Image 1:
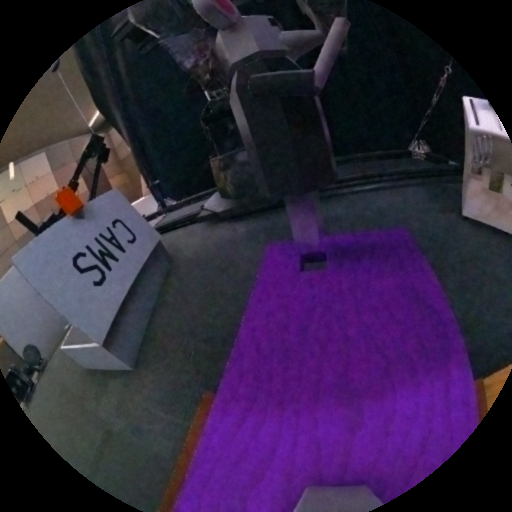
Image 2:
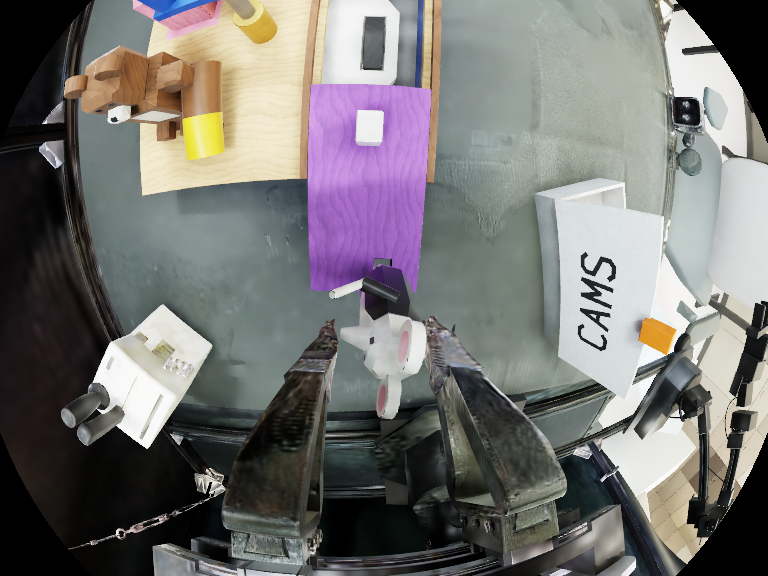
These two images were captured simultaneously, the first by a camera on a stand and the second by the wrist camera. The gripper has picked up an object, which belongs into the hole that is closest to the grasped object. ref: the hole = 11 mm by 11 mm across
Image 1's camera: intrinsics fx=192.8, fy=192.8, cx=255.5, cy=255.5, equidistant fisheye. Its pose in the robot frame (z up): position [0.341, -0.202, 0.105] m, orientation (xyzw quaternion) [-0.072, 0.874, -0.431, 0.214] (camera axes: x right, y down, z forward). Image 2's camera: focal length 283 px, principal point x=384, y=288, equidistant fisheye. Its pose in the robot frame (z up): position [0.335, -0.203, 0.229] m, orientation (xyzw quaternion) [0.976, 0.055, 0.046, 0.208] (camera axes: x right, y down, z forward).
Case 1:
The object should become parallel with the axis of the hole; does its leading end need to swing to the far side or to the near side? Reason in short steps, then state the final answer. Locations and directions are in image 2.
Leading end at x=382, y=269
50 mm back along its center line: x=388, y=313
If it were straight, that would be at x=389, y=307
The difference has a component of 5.9 px to the far side
At about 1.84 px/mm, that's 5.9 / 1.84 = 3.2 mm
Its tail end leans asin(3.2 / 50) = 4° that way, so its leading end points to the near side
Answer: far side

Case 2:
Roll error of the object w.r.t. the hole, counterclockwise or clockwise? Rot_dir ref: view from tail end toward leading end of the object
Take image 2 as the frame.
clockwise

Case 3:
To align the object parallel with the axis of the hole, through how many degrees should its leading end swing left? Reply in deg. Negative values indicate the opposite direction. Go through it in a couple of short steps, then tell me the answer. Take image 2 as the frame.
Leading end at x=382, y=269
50 mm back along its center line: x=388, y=313
If it were straight, that would be at x=389, y=307
The difference has a component of 1.8 px left
At about 2.11 px/mm, that's 1.8 / 2.11 = 0.9 mm
Its tail end leans asin(0.9 / 50) = 1° that way, so its leading end points right
Answer: 1

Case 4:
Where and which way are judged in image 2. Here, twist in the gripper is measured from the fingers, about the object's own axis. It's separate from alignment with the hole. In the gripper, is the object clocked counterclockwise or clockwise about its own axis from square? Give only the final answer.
clockwise
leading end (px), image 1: x=311, y=244
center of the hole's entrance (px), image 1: x=314, y=260
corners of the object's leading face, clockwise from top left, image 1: x=304, y=239, x=323, y=239, x=319, y=250, x=299, y=250
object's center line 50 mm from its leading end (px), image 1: x=278, y=111
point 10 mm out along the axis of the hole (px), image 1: x=310, y=240
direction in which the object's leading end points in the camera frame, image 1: [0.29, 0.82, 0.49]
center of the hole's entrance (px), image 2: x=382, y=267
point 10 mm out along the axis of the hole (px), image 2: x=383, y=272
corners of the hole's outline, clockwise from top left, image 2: x=373, y=258, x=391, y=259, x=390, y=275, x=373, y=275
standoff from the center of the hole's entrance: 9.2 mm
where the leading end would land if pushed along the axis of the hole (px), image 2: x=381, y=265
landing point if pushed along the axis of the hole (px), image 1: x=315, y=262
